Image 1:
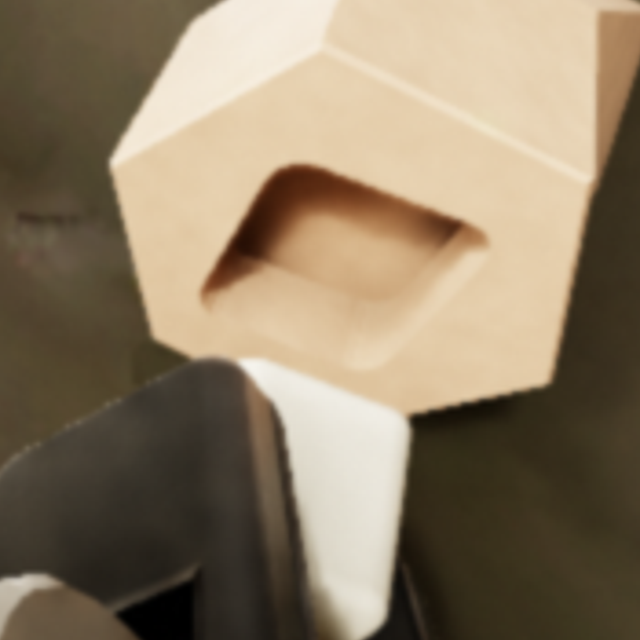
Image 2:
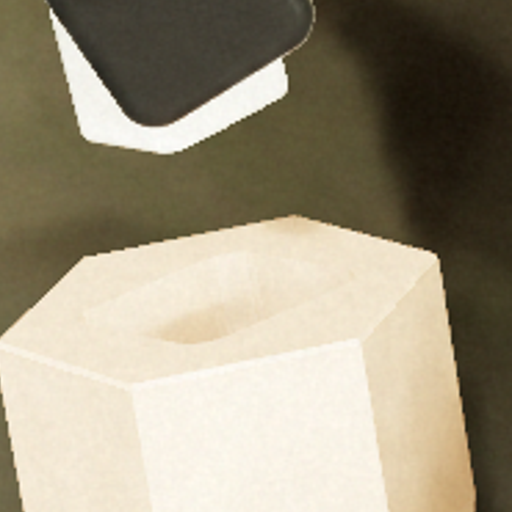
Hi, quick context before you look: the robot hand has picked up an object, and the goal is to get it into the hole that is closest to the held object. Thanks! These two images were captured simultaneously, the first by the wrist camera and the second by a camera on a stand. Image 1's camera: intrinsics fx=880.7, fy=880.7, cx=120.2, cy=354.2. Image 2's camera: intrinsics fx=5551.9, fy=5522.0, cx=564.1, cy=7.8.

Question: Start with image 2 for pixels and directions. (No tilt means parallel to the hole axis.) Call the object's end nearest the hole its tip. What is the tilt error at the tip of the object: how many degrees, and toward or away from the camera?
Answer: 4° away from the camera

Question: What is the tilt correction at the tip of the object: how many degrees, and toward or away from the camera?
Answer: 4° toward the camera

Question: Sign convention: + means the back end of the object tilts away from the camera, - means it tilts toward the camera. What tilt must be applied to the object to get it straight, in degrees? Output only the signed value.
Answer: +4

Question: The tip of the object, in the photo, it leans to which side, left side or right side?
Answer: right
